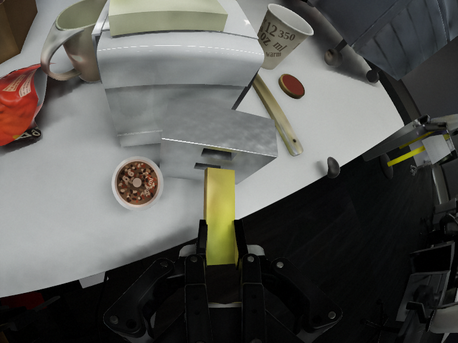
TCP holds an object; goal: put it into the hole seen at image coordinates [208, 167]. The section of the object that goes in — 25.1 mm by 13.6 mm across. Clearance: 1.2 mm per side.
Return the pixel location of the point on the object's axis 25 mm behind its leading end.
(219, 197)
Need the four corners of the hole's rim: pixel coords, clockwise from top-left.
(196, 162), (225, 166), (220, 171), (192, 168)
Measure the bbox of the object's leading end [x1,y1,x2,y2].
[203, 166, 235, 172]
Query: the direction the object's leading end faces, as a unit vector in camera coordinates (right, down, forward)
[0.00, -0.97, 0.24]
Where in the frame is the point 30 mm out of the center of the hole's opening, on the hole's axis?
(207, 199)
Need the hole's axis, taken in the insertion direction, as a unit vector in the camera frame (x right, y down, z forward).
[0.01, -0.94, 0.33]
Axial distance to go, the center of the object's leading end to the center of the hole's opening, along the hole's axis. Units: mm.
4.6 mm
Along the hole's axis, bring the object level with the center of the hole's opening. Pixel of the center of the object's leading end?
(219, 164)
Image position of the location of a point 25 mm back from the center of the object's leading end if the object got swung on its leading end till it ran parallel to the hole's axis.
(218, 197)
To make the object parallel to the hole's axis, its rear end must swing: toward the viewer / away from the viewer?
Toward
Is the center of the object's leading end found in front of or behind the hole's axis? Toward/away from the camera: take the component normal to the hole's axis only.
In front
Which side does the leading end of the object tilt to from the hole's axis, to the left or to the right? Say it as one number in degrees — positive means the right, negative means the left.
-1
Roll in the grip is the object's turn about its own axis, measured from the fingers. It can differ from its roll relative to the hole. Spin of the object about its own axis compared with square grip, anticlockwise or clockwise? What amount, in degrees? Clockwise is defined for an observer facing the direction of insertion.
17° clockwise
